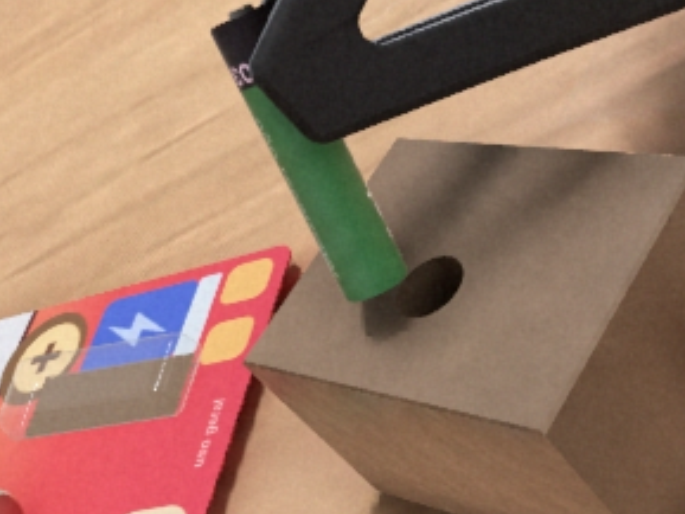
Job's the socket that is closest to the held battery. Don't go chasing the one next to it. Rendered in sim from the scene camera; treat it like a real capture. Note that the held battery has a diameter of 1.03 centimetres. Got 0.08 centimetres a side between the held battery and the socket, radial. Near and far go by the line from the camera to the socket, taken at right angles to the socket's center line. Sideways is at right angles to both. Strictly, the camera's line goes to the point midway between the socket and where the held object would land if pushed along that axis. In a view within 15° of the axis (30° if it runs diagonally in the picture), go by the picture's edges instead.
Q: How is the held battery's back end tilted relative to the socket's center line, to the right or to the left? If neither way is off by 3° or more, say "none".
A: right
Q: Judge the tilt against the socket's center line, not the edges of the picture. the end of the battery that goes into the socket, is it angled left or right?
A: left
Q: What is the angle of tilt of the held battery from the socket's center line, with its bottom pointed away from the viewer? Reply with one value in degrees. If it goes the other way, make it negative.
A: -22
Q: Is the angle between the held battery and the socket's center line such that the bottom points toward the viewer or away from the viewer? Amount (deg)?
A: 22° toward
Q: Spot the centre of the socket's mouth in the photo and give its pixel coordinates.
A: (429, 286)
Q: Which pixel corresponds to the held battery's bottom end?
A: (378, 287)
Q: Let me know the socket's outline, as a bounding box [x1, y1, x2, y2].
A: [395, 255, 463, 318]
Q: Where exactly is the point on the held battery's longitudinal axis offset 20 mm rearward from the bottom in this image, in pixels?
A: (318, 166)
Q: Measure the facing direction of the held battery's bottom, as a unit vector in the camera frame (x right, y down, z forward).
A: [0.39, 0.87, 0.31]
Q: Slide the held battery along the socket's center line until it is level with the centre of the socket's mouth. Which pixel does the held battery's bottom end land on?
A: (395, 306)
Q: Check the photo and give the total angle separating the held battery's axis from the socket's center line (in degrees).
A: 26
